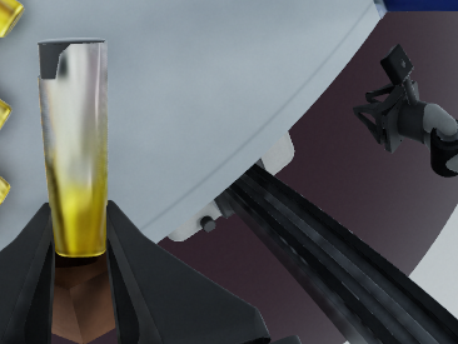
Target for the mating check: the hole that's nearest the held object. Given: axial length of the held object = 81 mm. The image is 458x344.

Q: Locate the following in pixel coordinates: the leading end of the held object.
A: (80, 249)
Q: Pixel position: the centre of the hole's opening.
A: (70, 257)
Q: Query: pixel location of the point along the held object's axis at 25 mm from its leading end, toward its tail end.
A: (78, 200)
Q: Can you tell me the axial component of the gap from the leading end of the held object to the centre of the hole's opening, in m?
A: 0.0033 m
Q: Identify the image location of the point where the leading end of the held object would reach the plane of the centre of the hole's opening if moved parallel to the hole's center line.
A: (82, 256)
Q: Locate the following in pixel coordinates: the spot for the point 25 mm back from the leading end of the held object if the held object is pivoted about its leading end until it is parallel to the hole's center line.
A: (71, 196)
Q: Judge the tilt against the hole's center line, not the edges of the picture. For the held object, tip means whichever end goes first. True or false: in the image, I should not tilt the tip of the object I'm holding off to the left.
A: True
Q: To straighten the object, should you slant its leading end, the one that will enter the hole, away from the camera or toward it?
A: toward
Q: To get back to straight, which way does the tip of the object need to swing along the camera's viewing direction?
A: Toward the camera
